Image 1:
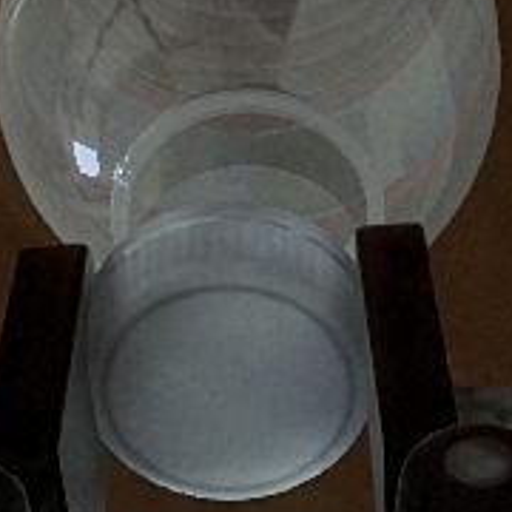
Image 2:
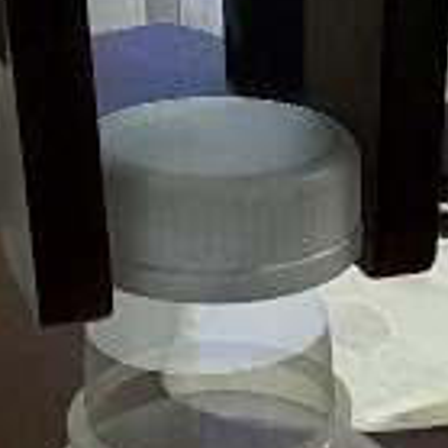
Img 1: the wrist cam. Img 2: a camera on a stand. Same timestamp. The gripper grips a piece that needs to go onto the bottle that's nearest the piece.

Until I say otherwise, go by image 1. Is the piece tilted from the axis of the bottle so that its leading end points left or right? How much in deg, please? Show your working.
Leading end at (229, 324)
10 mm back along its center line: (228, 381)
If it were straight, that would be at (229, 382)
The difference has a component of 0.3 px left
At about 10.47 px/mm, that's 0.3 / 10.47 = 0.0 mm
Its tail end leans asin(0.0 / 10) = 0° that way
Answer: 0 deg
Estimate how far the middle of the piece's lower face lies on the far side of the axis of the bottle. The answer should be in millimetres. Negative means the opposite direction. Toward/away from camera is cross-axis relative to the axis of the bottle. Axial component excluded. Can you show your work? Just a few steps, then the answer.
Image 1: leading end at (229, 324), bottle at (247, 270)
Image 2: leading end at (221, 243), bottle at (209, 315)
Let g be the gap along the axis, d the offset away from image 1's camera, and s the offset to the right in image 1
s ≈ -1.8 mm
In image 1 it looks 5.4 mm out along the axis: 0.53 g + 0.85 d + 0.01 s = 5.4
In image 2 it looks 7.4 mm out along the axis: 0.89 g + 0.45 d - 0.08 s = 7.4
Solving: g = 7.2 mm, d = 1.9 mm
Answer: 1.9
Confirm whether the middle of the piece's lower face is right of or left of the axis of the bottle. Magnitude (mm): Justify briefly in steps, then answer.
Leading end at (229, 324), bottle at (247, 270)
Gap along the axis ≈ 7.1 mm
Pushed straight on, it lands at (230, 286)
Its miss has a component of 17.2 px left
Scale that way ≈ 9.71 px/mm
Offset = 17.2 / 9.71 = 1.8 mm
Answer: 1.8 mm left
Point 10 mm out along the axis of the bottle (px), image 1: (247, 323)
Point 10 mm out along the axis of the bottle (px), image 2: (206, 226)
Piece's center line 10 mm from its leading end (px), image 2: (219, 152)
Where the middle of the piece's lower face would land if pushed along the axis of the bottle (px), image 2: (222, 305)
